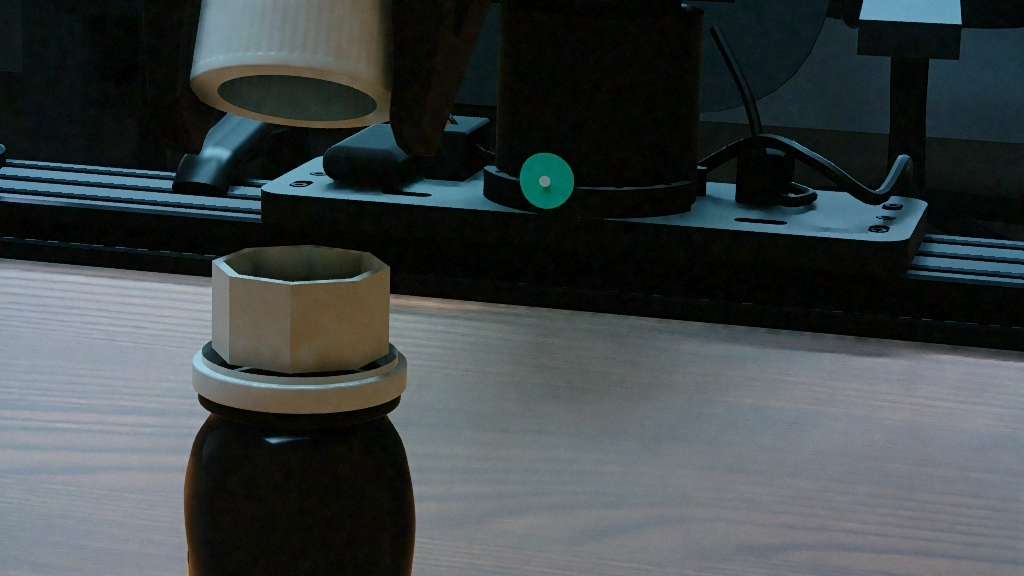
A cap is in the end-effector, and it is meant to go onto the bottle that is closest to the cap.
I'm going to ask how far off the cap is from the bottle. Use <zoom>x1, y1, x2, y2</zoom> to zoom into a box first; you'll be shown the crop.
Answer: <zoom>130, 0, 630, 500</zoom>
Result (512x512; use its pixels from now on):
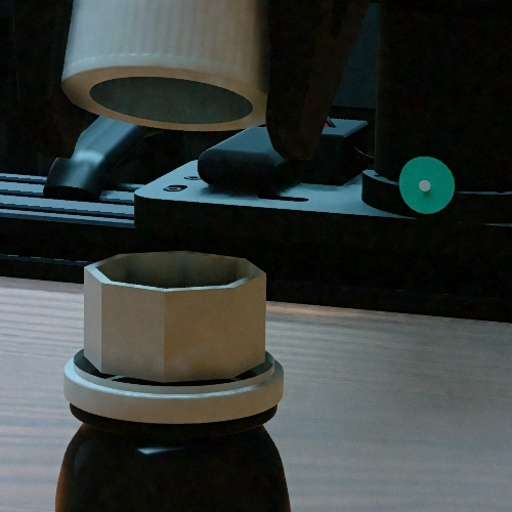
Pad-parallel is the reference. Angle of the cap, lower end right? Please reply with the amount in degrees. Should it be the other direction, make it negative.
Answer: -0.5
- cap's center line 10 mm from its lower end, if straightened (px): (172, 27)
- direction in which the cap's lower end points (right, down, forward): [-0.08, 0.97, -0.21]
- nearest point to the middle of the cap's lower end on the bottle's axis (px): (176, 107)
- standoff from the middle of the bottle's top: 22.2 mm
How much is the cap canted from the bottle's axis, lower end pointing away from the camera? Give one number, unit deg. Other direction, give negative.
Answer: -25.3
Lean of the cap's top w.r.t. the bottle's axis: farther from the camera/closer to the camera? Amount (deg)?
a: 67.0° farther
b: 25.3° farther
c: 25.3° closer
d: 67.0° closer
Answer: b
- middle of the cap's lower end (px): (171, 101)
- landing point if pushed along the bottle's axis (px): (169, 261)
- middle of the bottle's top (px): (175, 270)
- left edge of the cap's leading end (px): (60, 90)
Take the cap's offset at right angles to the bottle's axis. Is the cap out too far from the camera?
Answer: Yes
